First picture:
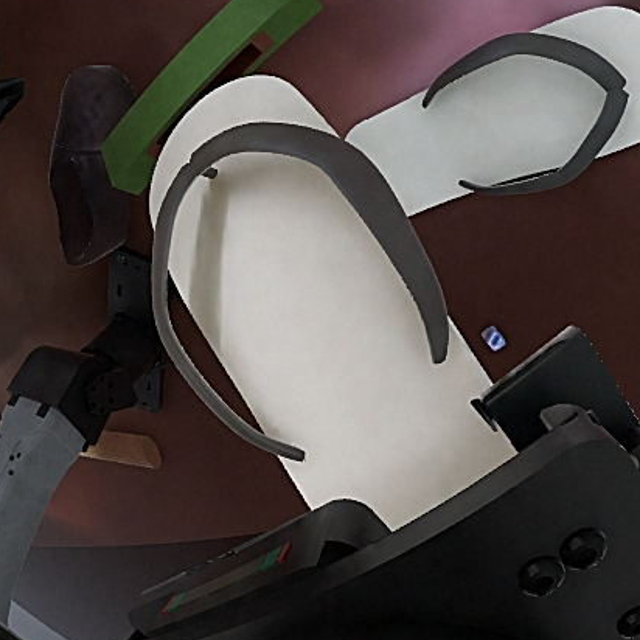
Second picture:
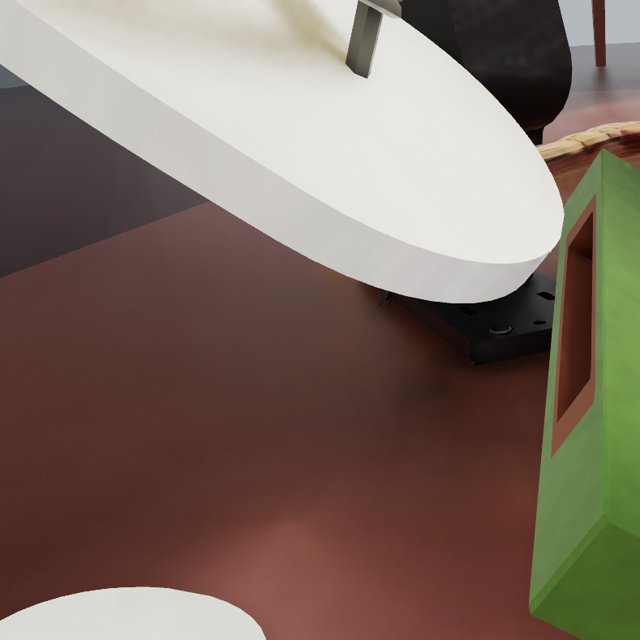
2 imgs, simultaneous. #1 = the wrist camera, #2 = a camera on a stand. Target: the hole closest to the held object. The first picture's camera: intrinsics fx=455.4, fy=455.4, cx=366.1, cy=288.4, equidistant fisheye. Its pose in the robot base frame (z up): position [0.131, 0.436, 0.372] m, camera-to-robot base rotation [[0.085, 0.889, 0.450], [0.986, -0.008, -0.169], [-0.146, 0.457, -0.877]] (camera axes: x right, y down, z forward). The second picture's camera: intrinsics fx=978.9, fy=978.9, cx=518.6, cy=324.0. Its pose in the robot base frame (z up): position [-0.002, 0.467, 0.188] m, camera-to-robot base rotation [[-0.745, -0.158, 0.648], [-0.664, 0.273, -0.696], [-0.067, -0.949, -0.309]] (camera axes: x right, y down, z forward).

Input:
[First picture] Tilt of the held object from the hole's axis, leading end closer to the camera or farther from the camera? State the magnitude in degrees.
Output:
5 degrees farther
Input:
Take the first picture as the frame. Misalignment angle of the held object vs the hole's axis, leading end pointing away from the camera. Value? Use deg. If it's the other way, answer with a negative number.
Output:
5
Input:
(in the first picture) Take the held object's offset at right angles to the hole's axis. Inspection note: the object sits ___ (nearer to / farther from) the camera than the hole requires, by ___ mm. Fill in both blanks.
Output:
Nearer to, 3 mm
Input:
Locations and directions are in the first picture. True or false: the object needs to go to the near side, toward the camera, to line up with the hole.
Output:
False
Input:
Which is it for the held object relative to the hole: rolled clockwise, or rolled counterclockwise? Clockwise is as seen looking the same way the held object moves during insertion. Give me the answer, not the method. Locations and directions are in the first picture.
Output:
Clockwise
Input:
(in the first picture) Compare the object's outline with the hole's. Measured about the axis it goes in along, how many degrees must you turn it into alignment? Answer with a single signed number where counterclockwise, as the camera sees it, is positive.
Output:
+4 degrees
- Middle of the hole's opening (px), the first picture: x=207, y=97
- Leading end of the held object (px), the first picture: x=197, y=113
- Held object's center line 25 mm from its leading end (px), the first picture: x=210, y=137
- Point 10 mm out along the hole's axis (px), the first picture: x=212, y=106
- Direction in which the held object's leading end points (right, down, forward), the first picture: [-0.53, -0.75, 0.40]
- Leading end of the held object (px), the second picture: x=549, y=241
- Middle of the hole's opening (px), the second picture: x=577, y=301
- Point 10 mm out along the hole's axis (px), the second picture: x=538, y=279
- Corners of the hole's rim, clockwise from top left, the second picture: x=593, y=210, x=590, y=377, x=555, y=425, x=567, y=247
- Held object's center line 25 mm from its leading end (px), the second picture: x=455, y=180
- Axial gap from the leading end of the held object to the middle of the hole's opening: 11 mm
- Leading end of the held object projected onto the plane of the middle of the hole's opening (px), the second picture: x=591, y=265
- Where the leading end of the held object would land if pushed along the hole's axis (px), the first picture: x=191, y=102
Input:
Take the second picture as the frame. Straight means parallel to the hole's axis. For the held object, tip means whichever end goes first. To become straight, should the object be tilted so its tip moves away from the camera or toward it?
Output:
It should be tilted so its tip moves toward the camera.
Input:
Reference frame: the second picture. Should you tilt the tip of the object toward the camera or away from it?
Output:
toward
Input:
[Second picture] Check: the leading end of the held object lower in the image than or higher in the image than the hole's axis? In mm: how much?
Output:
9 mm higher
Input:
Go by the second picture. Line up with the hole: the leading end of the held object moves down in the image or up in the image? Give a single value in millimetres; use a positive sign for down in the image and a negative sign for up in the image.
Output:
9
